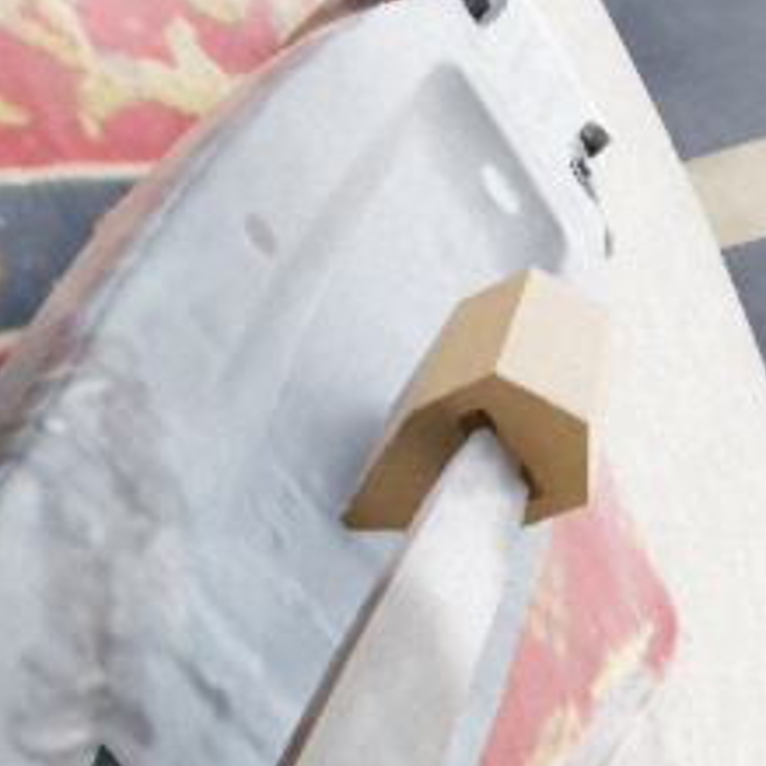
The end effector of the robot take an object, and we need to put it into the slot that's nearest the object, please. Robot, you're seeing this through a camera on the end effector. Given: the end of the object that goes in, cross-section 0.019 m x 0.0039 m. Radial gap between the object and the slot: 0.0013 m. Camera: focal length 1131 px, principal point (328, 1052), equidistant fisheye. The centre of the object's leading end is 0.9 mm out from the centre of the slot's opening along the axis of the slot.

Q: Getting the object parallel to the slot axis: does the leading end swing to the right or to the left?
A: Left
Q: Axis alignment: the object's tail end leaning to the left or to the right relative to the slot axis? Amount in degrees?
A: 4° left
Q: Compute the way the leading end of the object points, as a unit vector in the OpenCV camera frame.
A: [0.31, -0.81, 0.49]
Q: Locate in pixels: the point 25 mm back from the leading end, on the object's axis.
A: (472, 526)
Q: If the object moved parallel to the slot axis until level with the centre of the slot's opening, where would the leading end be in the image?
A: (504, 457)
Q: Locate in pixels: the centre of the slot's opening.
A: (501, 457)
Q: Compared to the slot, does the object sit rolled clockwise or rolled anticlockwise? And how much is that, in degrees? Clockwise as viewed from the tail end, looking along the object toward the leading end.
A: 0°
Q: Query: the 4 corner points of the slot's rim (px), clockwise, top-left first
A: (452, 419), (482, 406), (547, 495), (517, 506)
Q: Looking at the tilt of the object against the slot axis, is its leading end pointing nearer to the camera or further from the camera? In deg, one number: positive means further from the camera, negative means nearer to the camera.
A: 5
